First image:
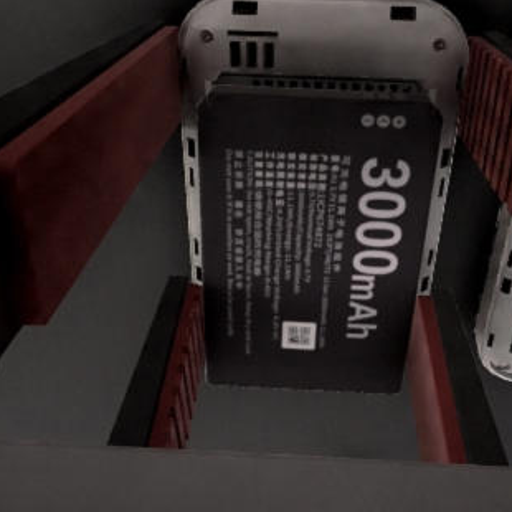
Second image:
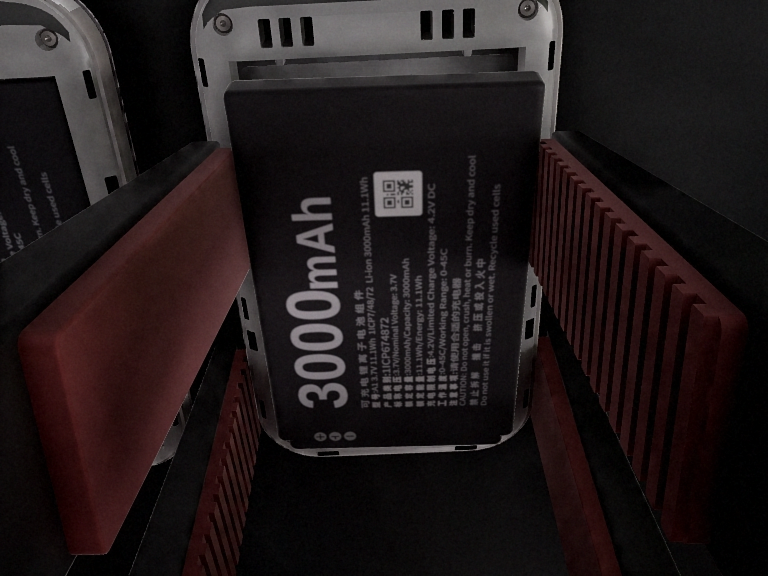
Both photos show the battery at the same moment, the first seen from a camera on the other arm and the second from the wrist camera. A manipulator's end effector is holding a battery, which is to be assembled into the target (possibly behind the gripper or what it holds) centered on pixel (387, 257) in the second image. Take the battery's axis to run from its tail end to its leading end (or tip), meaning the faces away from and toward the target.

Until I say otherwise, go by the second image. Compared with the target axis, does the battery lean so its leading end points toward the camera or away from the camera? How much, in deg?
toward, 2°
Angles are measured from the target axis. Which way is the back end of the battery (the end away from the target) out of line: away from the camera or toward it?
Away from the camera
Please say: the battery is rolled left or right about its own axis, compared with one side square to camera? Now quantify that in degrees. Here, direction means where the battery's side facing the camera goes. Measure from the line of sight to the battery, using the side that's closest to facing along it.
left, 1°
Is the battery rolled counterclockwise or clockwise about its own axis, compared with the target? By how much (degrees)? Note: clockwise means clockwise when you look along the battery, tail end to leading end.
clockwise, 1°
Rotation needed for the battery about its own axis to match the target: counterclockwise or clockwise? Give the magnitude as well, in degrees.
counterclockwise, 1°
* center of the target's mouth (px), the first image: [313, 225]
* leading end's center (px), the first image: [311, 244]
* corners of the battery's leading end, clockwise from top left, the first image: [200, 81], [441, 93], [398, 374], [209, 364]
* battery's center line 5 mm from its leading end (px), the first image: [311, 258]
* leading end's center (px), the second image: [390, 277]
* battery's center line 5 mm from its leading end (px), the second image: [390, 292]
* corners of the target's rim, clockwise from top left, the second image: [226, 59], [527, 43], [507, 406], [283, 416]
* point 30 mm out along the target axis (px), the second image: [390, 350]
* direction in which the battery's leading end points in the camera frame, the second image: [0.00, -0.56, 0.83]
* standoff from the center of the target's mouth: 8 mm
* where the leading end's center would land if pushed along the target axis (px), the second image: [389, 257]
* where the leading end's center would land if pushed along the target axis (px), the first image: [311, 225]
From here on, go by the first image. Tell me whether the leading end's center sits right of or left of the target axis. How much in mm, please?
0 mm
